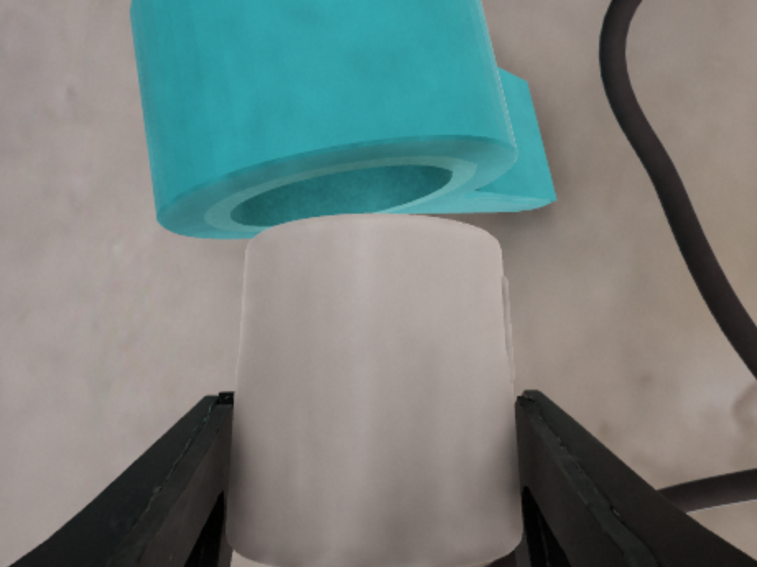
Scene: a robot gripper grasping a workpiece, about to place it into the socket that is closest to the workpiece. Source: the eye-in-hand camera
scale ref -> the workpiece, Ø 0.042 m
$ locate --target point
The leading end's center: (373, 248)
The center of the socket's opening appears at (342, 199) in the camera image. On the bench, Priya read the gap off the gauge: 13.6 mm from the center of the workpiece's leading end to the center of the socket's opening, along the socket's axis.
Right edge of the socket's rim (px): (452, 179)
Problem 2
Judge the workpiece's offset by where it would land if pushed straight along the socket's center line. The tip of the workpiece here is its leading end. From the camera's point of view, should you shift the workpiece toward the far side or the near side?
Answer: The far side
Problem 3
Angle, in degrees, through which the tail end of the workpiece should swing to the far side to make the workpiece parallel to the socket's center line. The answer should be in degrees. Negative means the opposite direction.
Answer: 8
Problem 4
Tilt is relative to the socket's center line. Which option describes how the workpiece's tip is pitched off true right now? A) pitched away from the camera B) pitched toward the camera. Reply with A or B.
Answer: A
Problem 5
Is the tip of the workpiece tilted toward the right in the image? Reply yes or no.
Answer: yes
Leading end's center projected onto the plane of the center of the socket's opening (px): (358, 170)
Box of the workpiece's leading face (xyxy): [246, 210, 500, 274]
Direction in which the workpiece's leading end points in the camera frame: [0.00, -0.95, 0.30]
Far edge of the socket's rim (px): (347, 218)
